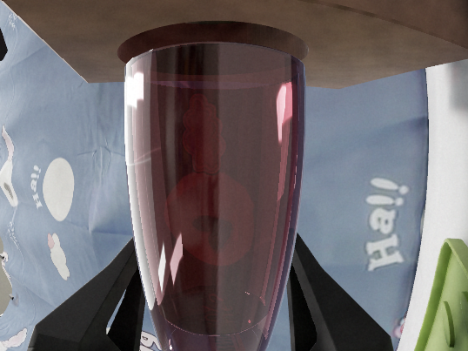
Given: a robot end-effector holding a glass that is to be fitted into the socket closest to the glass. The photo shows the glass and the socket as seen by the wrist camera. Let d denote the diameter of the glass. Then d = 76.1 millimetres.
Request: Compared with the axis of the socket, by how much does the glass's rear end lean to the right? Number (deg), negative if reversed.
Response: -1

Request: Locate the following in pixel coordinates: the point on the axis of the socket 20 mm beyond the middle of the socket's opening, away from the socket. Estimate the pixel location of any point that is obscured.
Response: (213, 102)

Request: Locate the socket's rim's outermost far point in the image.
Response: (213, 75)

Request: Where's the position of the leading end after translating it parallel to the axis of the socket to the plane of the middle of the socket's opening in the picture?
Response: (214, 58)

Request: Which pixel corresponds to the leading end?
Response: (214, 72)

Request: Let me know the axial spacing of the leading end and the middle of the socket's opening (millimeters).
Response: 6

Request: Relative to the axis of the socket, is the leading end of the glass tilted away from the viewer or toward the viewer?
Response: away

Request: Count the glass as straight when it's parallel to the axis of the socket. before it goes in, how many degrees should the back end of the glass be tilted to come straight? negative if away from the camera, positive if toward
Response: -2°

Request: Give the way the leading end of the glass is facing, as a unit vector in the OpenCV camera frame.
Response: [0.00, -1.00, -0.06]

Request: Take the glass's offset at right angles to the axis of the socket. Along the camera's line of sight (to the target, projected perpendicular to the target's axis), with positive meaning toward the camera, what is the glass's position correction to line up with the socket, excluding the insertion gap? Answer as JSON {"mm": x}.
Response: {"mm": 5}

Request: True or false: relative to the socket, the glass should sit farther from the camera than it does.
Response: False

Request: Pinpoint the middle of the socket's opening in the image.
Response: (213, 55)

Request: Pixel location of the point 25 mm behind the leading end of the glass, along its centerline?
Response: (215, 129)

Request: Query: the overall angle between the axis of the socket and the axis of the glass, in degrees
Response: 2
